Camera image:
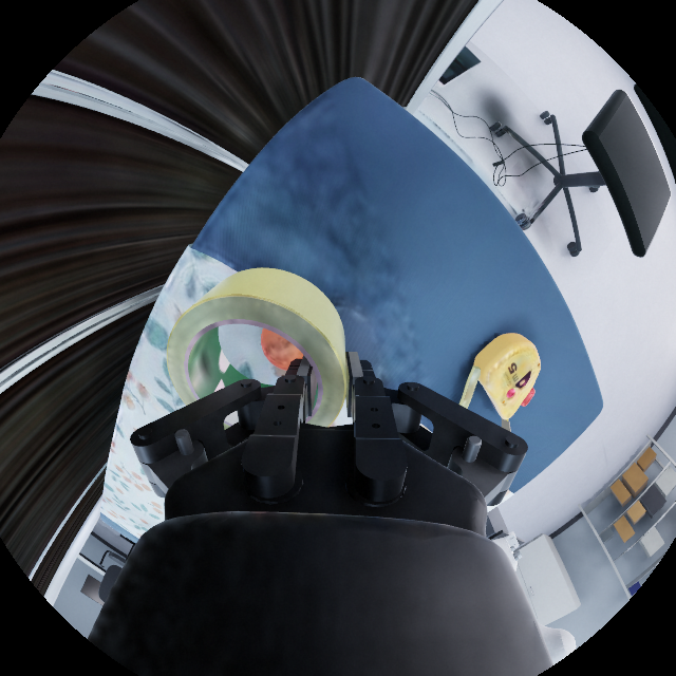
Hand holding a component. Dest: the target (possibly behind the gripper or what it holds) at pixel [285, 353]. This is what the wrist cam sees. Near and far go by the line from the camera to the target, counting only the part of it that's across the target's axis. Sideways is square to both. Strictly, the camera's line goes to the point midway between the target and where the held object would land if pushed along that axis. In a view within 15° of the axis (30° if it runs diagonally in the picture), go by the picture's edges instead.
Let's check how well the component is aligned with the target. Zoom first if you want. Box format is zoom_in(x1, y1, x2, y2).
zoom_in(150, 180, 410, 440)
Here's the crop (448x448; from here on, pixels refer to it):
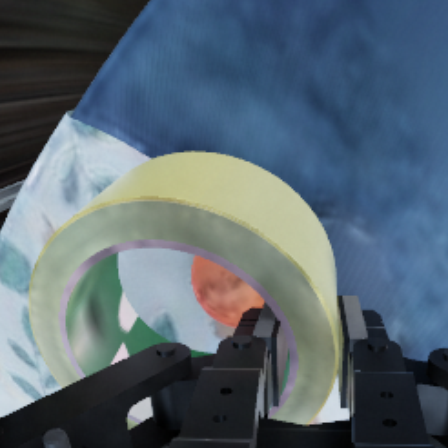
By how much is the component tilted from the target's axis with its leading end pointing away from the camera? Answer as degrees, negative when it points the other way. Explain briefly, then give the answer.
If it were straight, the component would be seen about 28° from end-on
It's seen about 33° from end-on
Its tail end leans 33 - 28 = 5° away from the camera, so its leading end points toward the camera
Answer: -5
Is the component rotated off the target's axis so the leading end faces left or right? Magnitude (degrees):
left, 3°
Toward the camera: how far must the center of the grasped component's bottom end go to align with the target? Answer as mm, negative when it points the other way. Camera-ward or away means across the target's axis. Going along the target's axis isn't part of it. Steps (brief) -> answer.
Leading end at (204, 279), target at (233, 298)
Gap along the axis ≈ 8.0 mm
Pushed straight on, it lands at (208, 272)
Its miss has a component of 11.9 px toward the camera
Scale that way ≈ 2.14 px/mm
Offset = 11.9 / 2.14 = 5.6 mm
Answer: -5.6
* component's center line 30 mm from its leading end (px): (185, 323)
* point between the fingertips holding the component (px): (312, 329)
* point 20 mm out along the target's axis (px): (224, 320)
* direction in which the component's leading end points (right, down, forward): [0.00, -0.48, 0.88]
